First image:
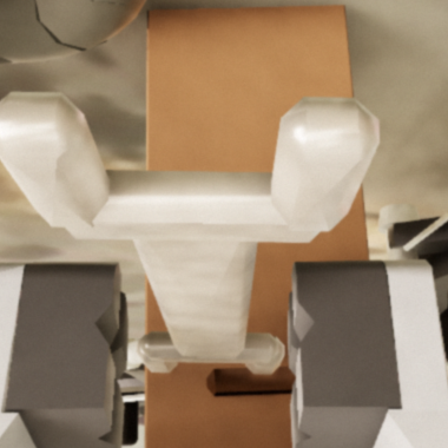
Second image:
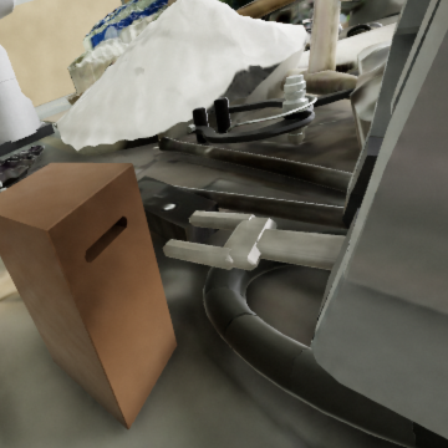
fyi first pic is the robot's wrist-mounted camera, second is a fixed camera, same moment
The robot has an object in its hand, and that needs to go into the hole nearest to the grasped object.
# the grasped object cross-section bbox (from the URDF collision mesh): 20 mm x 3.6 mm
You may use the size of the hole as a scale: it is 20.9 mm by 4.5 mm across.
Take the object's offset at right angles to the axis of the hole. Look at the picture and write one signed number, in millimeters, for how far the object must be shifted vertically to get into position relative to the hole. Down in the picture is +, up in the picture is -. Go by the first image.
-1 mm
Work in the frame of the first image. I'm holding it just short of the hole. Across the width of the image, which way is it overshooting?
To the left.
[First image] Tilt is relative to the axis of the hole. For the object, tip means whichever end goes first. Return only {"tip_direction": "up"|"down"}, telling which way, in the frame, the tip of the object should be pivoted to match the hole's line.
{"tip_direction": "down"}
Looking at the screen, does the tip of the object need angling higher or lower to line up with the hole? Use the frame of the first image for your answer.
Lower
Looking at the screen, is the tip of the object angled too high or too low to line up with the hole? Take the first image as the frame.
Too high
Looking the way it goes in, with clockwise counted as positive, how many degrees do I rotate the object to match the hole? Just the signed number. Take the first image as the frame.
-3
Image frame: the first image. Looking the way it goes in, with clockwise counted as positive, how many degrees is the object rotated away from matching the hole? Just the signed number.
+3
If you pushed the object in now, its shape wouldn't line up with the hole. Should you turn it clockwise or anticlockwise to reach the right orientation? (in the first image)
Turn it anticlockwise.
